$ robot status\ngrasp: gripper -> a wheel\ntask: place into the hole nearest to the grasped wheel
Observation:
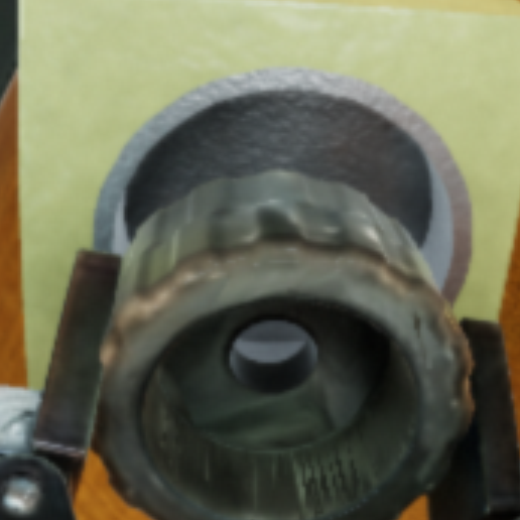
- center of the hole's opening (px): (284, 253)
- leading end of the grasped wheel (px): (269, 327)
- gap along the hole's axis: 11.6 mm
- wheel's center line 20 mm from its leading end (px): (277, 386)
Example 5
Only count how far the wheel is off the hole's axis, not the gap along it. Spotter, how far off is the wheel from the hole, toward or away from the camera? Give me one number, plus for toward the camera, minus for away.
-8.7 mm
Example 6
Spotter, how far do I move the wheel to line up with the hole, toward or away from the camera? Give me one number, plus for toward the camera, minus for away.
+8.7 mm
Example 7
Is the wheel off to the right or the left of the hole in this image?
The left
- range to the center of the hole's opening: 16.4 cm
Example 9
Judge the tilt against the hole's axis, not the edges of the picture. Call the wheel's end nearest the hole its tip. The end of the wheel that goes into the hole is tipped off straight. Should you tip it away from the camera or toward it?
toward
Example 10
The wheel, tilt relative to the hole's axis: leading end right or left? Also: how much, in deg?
1° left
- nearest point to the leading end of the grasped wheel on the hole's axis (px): (288, 283)
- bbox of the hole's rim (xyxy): [113, 88, 452, 391]
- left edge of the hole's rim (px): (114, 269)
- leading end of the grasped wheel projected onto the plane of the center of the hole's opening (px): (267, 295)
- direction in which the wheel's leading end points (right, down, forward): [-0.03, -0.16, 0.99]
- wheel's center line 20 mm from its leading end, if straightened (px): (274, 393)
